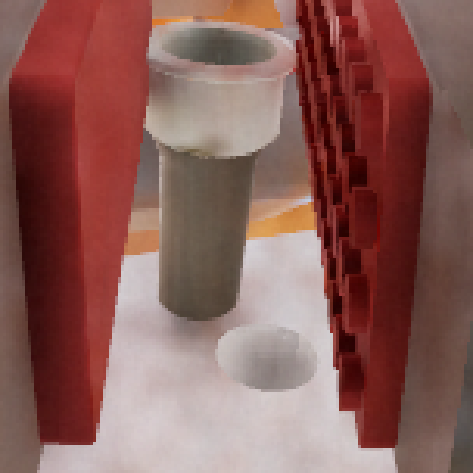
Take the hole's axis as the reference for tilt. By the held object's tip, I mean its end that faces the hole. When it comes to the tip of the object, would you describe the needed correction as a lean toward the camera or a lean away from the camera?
Away
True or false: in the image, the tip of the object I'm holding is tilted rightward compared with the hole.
True
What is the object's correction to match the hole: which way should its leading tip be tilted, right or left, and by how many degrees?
Left, 2 degrees
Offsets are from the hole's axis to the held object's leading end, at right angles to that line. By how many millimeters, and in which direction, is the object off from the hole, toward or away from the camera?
5.7 mm away from the camera
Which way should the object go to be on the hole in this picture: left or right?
right
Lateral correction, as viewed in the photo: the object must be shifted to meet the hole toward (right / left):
Right
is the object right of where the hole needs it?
no
